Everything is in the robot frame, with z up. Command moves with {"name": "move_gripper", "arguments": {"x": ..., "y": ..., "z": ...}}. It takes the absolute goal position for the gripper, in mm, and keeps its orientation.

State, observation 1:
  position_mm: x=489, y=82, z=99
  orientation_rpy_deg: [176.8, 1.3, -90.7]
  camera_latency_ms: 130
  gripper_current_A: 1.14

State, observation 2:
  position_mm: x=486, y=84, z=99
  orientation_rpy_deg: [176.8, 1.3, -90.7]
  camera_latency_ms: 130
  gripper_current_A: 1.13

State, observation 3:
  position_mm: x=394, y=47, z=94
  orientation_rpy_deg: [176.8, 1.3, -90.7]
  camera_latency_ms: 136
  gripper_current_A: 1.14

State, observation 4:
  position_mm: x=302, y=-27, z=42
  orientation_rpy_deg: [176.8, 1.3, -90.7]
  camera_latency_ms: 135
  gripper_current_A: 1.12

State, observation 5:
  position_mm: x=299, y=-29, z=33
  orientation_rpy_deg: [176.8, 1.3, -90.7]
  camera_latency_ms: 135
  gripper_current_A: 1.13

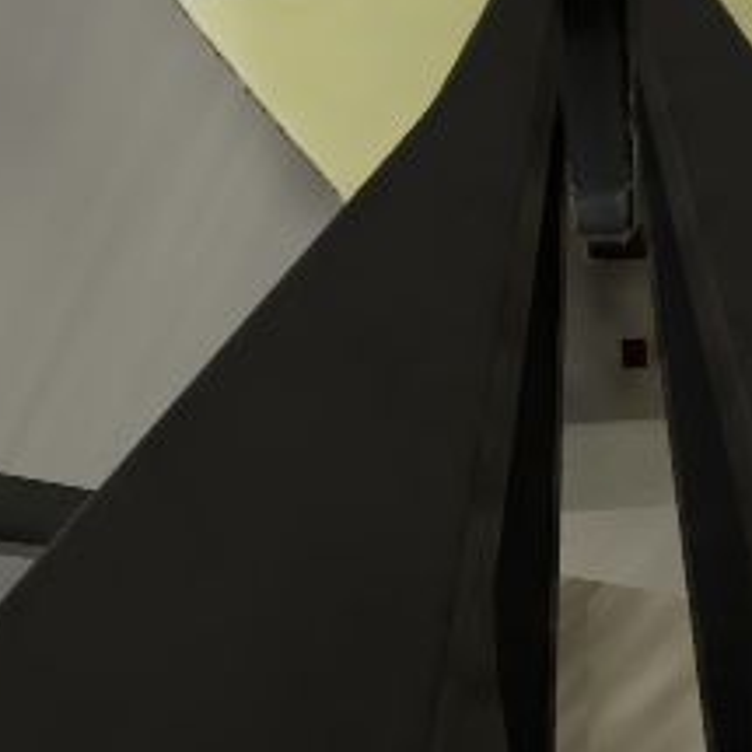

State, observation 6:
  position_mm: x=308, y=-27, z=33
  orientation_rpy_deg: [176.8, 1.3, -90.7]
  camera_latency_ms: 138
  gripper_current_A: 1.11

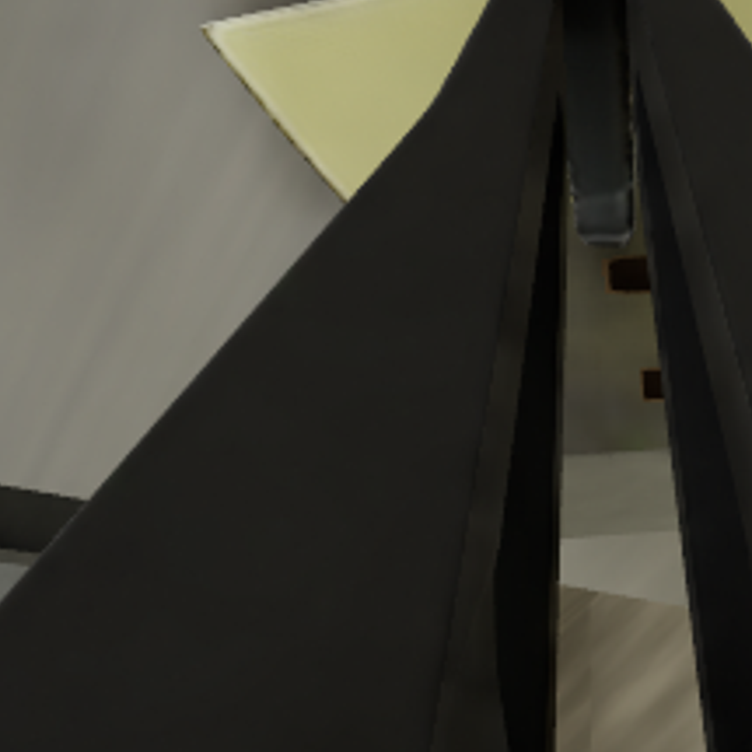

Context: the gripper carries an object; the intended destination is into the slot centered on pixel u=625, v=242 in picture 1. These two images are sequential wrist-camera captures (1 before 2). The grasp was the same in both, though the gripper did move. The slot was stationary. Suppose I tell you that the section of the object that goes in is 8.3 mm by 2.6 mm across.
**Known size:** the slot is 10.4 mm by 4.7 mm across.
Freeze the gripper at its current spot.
{"name": "move_gripper", "arguments": {"x": 308, "y": -27, "z": 33}}
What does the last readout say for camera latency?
138 ms
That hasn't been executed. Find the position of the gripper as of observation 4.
x=302, y=-27, z=42
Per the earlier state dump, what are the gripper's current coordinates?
x=308, y=-27, z=33
